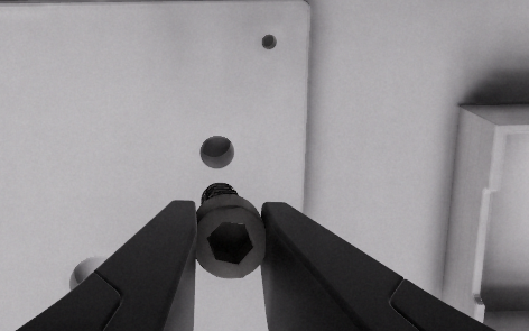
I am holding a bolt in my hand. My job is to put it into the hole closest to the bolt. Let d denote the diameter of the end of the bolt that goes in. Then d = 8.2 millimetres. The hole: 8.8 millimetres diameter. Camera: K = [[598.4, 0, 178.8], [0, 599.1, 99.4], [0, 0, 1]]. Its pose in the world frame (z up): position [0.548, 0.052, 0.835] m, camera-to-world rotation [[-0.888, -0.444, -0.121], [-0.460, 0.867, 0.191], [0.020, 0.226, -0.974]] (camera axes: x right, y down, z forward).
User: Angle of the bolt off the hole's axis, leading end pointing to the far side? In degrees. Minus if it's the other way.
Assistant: 9

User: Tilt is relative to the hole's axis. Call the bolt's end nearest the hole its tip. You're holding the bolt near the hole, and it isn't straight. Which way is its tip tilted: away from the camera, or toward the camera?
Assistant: away

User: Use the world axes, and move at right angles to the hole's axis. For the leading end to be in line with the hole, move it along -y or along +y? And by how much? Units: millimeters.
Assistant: 1.7 mm -y

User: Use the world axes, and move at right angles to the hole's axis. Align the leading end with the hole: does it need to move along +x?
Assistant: No

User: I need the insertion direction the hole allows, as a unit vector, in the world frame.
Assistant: [0.00, 0.00, -1.00]

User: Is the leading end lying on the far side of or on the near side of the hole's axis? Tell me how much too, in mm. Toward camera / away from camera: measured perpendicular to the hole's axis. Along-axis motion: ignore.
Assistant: 0.4 mm to the far side

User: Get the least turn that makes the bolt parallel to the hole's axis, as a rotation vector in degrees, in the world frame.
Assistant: [-7, -5, 0]
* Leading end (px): [219, 200]
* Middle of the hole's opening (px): [217, 152]
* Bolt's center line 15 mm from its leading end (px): [224, 220]
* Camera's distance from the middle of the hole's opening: 15.9 cm
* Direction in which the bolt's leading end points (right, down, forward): [0.00, -0.08, 1.00]
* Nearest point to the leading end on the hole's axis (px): [229, 196]
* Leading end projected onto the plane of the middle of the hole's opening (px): [209, 155]
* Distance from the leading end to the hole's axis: 2.2 mm
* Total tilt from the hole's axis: 9°
